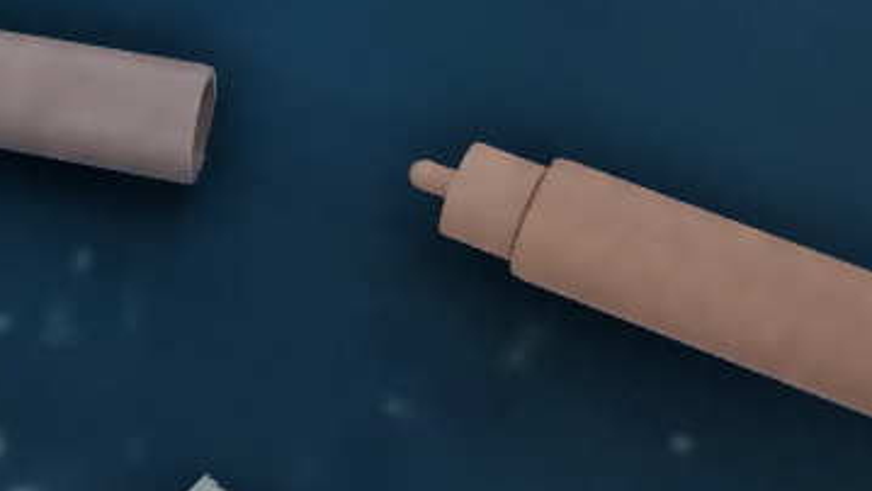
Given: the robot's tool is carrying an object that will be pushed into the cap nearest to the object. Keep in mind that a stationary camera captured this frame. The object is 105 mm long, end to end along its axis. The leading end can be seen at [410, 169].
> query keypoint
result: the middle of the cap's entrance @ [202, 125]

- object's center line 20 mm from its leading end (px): [620, 249]
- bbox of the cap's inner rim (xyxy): [191, 75, 213, 175]
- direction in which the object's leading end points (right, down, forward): [-0.85, -0.37, 0.37]
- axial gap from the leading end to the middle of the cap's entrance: 20 mm
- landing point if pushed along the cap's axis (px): [198, 131]
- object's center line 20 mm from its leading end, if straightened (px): [632, 209]
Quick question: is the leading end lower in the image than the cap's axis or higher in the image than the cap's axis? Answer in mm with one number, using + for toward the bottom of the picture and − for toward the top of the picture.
1
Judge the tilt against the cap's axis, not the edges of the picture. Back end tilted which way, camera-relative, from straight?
Toward the camera.
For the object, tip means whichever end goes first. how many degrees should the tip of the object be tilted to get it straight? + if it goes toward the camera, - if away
+11°
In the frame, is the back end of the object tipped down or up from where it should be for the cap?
down
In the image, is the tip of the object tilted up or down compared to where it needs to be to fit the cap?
up
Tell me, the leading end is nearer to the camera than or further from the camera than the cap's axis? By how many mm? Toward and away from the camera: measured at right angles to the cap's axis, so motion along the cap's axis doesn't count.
2 mm nearer
